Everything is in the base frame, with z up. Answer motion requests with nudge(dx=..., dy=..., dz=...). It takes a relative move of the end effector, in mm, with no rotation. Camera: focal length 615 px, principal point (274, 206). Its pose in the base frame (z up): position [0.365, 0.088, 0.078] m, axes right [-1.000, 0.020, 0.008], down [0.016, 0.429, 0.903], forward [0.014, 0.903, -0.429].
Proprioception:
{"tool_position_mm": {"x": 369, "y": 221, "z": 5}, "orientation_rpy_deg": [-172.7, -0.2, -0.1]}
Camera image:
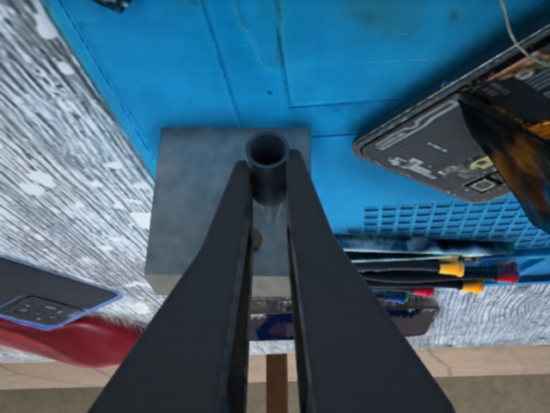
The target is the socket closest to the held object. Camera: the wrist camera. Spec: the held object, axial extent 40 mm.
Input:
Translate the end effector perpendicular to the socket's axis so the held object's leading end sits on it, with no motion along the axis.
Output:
nudge(dx=9, dy=0, dz=-4)
